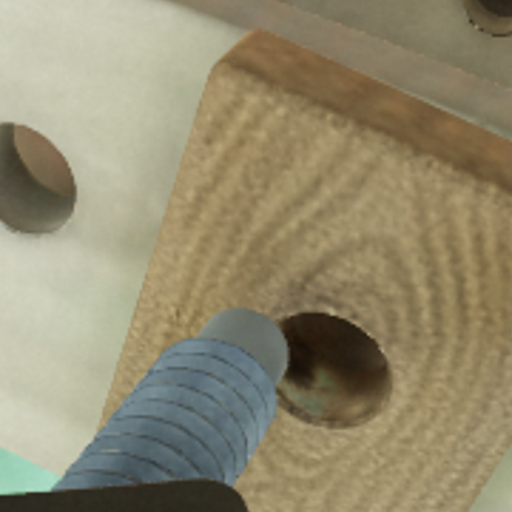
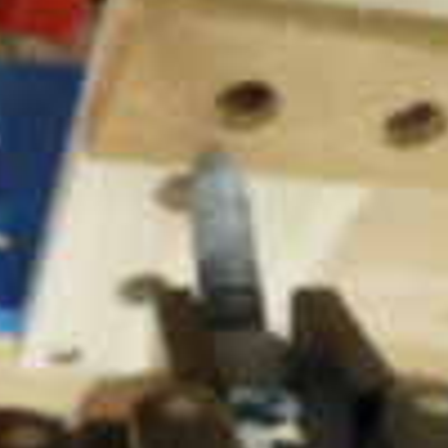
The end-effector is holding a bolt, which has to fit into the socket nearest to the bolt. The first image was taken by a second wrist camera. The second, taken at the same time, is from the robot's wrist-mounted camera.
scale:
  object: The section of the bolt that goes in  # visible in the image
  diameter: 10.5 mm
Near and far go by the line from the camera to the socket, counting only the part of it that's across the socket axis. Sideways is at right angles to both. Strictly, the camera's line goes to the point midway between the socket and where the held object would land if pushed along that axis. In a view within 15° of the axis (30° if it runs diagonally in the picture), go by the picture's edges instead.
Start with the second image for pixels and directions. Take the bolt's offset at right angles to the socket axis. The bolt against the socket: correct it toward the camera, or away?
toward the camera

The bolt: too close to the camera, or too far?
Too far

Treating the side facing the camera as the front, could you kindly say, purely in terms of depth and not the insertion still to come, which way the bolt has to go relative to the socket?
Toward the front

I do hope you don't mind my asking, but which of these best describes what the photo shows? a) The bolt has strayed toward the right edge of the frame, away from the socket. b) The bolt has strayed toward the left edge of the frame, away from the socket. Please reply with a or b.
b

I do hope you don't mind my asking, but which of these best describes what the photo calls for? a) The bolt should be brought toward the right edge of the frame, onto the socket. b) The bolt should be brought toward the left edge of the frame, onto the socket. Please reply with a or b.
a

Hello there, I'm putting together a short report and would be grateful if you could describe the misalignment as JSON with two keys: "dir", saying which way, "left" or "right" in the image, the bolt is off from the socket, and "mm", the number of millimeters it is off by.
{"dir": "left", "mm": 8.0}

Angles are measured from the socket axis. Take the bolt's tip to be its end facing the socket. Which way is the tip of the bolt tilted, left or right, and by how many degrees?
Right, 3 degrees

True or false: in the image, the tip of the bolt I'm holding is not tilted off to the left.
True
